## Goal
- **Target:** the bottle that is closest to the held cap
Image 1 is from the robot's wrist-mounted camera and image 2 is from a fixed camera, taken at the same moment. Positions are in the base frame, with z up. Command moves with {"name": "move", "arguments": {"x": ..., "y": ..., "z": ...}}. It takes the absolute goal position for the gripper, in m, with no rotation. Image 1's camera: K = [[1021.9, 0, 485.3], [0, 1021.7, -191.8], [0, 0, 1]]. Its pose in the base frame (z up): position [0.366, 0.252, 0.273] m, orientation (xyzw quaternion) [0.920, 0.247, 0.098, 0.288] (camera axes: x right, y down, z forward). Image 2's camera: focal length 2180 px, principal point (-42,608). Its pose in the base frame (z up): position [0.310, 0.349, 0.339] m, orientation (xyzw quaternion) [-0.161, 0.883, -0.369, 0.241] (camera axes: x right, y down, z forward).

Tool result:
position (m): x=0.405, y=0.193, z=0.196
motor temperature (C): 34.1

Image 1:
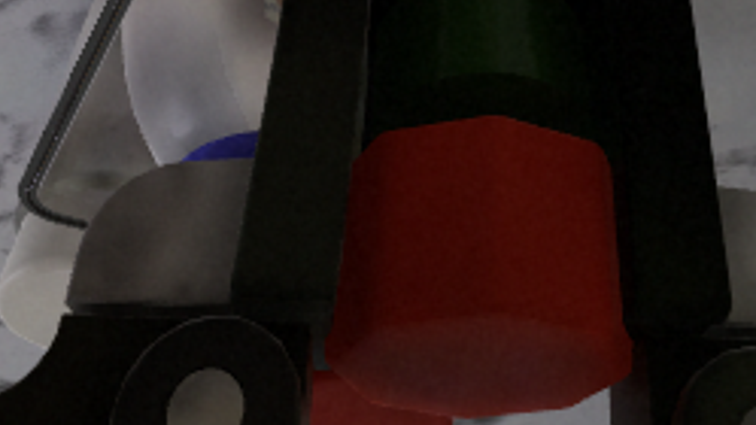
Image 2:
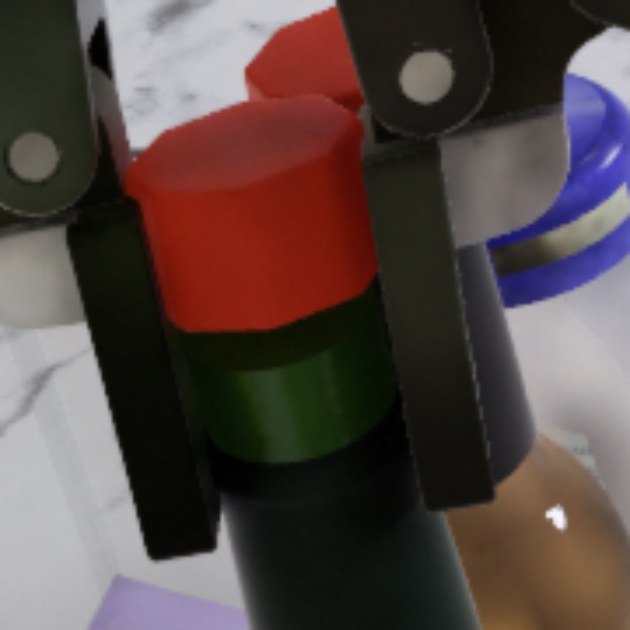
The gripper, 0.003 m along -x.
{"name": "move", "arguments": {"x": 0.402, "y": 0.193, "z": 0.196}}
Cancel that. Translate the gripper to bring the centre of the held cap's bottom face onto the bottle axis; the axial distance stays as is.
{"name": "move", "arguments": {"x": 0.406, "y": 0.193, "z": 0.196}}
